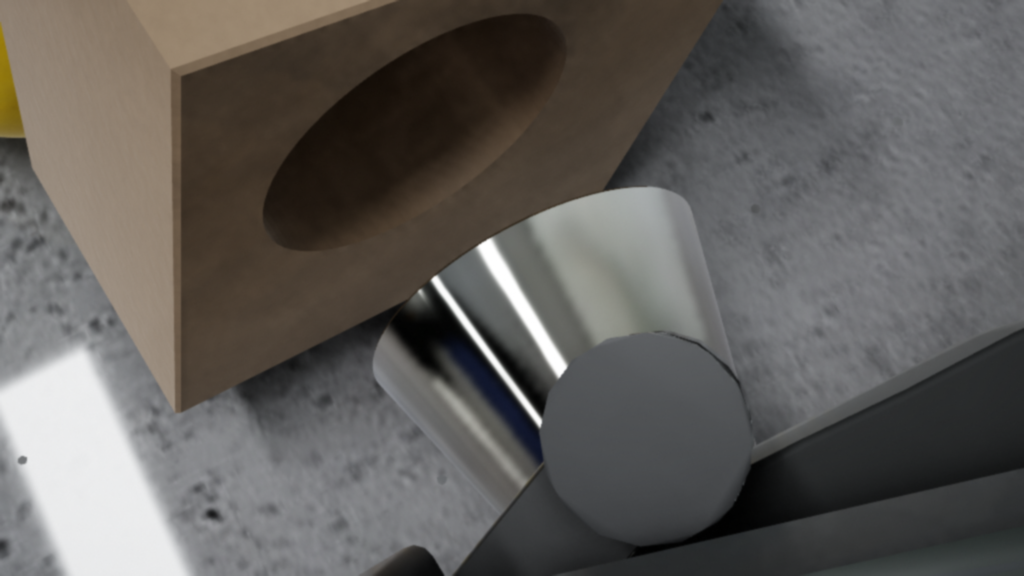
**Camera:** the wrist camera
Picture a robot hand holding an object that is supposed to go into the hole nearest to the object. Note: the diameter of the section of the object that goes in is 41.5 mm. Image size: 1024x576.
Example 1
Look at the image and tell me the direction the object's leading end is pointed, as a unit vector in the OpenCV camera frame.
[-0.44, -0.80, 0.40]
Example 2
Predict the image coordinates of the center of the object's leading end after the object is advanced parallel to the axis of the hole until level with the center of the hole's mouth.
(424, 140)
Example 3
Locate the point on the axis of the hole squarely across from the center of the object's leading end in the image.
(532, 301)
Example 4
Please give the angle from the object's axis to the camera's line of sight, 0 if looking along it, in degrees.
67.7
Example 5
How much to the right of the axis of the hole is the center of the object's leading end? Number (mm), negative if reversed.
0.4
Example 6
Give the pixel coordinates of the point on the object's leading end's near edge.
(493, 232)
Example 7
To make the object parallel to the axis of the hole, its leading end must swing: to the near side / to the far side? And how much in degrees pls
9.5° to the near side
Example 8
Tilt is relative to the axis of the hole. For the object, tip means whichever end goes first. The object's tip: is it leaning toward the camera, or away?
away
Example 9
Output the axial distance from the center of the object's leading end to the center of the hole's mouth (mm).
24.5
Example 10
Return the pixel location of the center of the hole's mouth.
(420, 141)
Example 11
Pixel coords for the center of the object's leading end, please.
(536, 299)
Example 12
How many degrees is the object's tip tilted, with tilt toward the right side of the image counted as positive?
5.6°
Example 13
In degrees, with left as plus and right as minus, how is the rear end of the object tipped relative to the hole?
+5.6°
